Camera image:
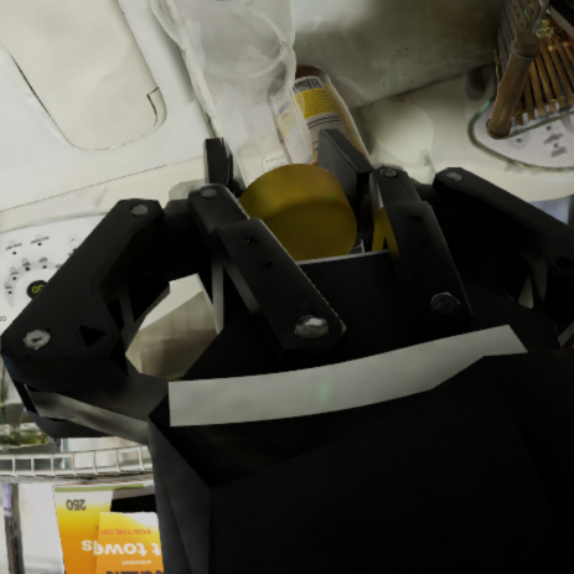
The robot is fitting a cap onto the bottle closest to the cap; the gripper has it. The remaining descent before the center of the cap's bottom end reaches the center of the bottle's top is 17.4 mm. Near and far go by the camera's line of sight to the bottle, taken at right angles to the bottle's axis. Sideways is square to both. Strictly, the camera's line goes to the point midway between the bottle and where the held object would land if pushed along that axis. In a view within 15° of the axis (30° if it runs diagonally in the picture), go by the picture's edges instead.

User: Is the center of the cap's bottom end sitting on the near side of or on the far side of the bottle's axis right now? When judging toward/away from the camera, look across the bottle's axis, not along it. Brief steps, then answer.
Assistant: Leading end at [289, 209], bottle at [271, 155]
Gap along the axis ≈ 17.4 mm
Pushed straight on, it lands at [276, 166]
Its miss has a component of 11.4 px to the far side
Scale that way ≈ 1.81 px/mm
Offset = 11.4 / 1.81 = 6.3 mm
Answer: far side
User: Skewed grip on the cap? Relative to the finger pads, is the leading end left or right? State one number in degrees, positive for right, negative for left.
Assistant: -1
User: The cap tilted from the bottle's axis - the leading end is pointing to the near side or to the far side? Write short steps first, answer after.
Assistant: Leading end at [289, 209]
10 mm back along its center line: [297, 230]
If it were straight, that would be at [298, 236]
The difference has a component of 4.6 px to the near side
At about 1.52 px/mm, that's 4.6 / 1.52 = 3.0 mm
Its back end leans asin(3.0 / 10) = 17° that way, so its leading end points to the far side
Answer: far side
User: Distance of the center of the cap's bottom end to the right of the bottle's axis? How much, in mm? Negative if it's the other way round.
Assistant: 0.3
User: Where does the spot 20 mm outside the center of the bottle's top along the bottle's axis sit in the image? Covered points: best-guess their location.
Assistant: [287, 206]
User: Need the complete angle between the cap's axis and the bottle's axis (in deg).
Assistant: 18
